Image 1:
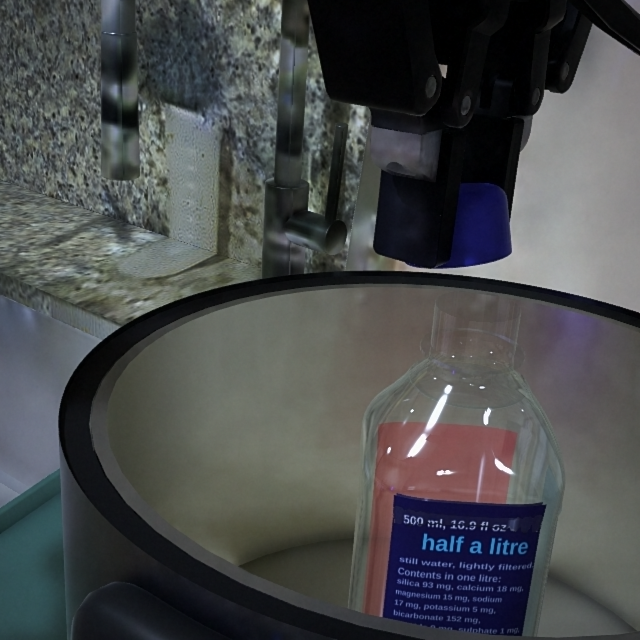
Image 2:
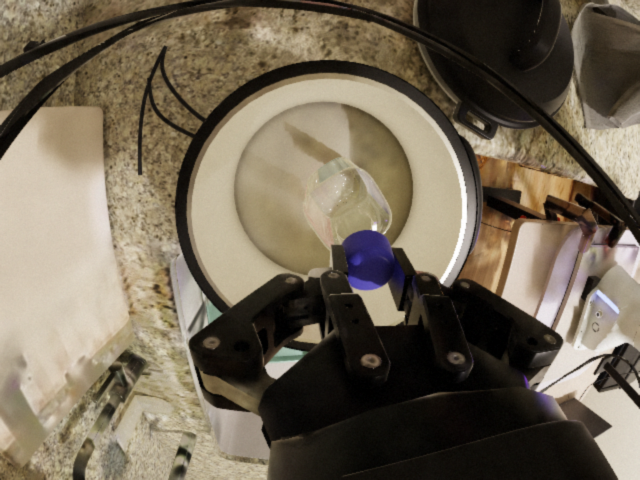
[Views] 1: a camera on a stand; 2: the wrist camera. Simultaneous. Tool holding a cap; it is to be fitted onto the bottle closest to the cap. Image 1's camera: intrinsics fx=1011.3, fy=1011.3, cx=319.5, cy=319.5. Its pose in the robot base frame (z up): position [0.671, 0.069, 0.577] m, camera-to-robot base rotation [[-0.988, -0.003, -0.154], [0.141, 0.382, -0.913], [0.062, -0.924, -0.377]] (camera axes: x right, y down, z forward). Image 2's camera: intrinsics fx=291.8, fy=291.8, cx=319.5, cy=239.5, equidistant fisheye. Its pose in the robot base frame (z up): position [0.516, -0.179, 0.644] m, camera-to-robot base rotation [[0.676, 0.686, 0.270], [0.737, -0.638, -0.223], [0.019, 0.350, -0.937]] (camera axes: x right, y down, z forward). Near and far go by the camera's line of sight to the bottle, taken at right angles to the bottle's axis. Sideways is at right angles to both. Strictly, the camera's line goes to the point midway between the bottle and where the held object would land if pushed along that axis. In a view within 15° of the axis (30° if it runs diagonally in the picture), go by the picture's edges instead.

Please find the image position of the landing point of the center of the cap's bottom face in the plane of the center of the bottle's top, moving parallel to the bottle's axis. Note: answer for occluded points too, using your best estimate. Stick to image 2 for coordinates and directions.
(361, 243)
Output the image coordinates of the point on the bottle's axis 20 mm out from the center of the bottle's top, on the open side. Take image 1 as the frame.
(486, 241)
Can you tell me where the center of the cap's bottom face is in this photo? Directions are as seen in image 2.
(365, 251)
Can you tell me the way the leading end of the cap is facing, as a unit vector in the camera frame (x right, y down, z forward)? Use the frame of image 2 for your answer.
[0.00, -0.56, 0.83]
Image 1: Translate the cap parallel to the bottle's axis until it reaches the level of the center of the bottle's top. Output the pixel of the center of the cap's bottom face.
(452, 303)
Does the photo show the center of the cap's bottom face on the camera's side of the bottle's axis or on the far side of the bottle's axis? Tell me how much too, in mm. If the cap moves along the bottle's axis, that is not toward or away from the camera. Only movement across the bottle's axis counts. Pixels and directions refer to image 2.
8 mm to the far side
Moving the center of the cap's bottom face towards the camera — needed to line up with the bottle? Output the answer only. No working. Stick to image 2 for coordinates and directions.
Yes
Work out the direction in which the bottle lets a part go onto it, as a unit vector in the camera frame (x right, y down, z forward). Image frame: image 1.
[-0.06, 0.92, 0.38]
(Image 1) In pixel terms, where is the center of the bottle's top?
(477, 306)
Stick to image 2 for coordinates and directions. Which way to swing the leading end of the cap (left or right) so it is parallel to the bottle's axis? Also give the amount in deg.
6° left
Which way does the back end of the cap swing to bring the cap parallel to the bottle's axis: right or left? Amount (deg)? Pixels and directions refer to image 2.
6° right
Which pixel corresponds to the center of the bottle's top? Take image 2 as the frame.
(357, 233)
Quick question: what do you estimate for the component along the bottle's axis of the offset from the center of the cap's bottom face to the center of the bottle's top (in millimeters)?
14
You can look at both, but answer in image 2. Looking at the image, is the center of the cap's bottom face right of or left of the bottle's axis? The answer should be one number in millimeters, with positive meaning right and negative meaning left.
0
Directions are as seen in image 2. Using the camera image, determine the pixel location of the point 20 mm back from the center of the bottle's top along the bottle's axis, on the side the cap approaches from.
(361, 244)
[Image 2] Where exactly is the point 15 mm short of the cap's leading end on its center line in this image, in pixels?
(368, 267)
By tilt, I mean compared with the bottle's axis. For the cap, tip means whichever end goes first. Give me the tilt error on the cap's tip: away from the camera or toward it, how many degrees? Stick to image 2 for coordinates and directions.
Toward the camera, 12°
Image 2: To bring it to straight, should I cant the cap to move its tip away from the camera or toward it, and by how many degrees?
Tip away from the camera, 12°
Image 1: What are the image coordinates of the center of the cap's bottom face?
(458, 257)
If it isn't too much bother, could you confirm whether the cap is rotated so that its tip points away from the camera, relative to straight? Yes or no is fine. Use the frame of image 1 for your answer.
No
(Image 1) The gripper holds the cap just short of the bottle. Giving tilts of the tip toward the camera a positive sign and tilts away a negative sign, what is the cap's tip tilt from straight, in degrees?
+7°
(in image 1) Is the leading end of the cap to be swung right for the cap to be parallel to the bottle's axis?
No
